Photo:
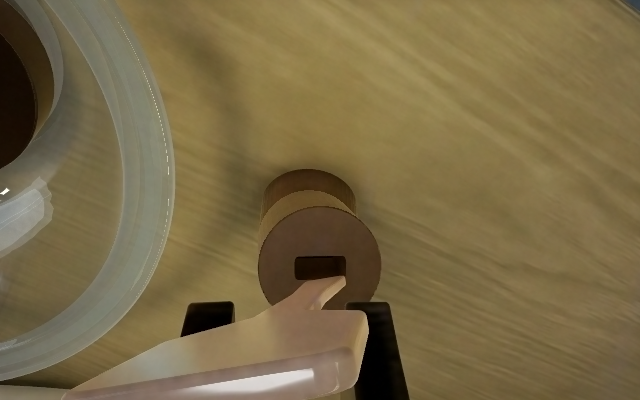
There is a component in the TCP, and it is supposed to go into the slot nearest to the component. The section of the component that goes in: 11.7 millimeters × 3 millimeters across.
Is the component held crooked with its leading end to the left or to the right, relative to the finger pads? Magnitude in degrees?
6° right

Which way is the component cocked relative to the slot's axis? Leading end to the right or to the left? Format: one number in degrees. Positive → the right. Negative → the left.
9

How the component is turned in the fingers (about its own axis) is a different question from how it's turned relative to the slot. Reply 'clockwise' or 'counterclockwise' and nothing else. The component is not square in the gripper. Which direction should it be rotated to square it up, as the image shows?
clockwise

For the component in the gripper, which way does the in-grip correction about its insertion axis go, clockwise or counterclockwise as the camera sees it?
clockwise

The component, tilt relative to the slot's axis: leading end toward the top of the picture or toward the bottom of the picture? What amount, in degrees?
11° down

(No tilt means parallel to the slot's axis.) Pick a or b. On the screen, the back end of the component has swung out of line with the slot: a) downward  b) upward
b

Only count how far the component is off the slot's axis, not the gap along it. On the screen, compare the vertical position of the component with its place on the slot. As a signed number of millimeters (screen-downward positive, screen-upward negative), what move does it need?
-0.7 mm

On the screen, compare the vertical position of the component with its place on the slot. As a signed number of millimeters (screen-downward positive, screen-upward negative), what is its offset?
+0.7 mm

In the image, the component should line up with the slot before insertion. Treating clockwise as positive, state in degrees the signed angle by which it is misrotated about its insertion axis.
-9°

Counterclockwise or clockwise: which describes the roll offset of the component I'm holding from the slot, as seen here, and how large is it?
Counterclockwise, 9°.
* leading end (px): (325, 283)
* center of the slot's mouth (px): (320, 267)
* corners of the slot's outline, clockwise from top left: (294, 256), (346, 255), (346, 279), (294, 280)
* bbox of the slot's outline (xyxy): [294, 255, 346, 280]
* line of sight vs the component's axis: 5°
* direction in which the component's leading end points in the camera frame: [0.07, 0.07, 1.00]
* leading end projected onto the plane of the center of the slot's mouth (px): (320, 270)
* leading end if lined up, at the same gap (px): (325, 280)
